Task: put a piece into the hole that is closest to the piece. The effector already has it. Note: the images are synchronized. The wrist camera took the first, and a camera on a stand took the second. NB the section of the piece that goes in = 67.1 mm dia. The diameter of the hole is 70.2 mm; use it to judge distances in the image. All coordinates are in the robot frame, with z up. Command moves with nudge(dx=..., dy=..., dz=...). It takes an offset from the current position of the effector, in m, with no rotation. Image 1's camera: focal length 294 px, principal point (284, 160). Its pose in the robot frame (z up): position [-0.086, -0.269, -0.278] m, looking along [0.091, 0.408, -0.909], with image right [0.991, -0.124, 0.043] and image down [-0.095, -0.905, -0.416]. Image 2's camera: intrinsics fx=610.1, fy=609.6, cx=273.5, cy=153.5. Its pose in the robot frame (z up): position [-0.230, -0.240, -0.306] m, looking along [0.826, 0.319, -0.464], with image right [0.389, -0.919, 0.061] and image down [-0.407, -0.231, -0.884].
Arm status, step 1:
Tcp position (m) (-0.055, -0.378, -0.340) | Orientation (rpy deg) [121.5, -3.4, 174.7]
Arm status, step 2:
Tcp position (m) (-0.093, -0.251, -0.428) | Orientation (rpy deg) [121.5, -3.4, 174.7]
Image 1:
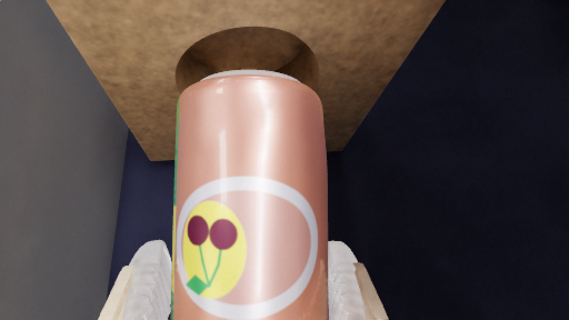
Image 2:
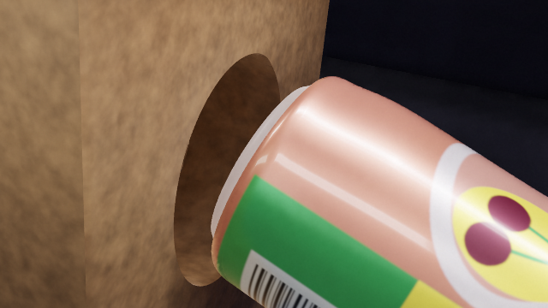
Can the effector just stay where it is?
nudge(dx=0.000, dy=0.000, dz=0.000)
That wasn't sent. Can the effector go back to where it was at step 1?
nudge(dx=0.038, dy=-0.127, dz=0.088)
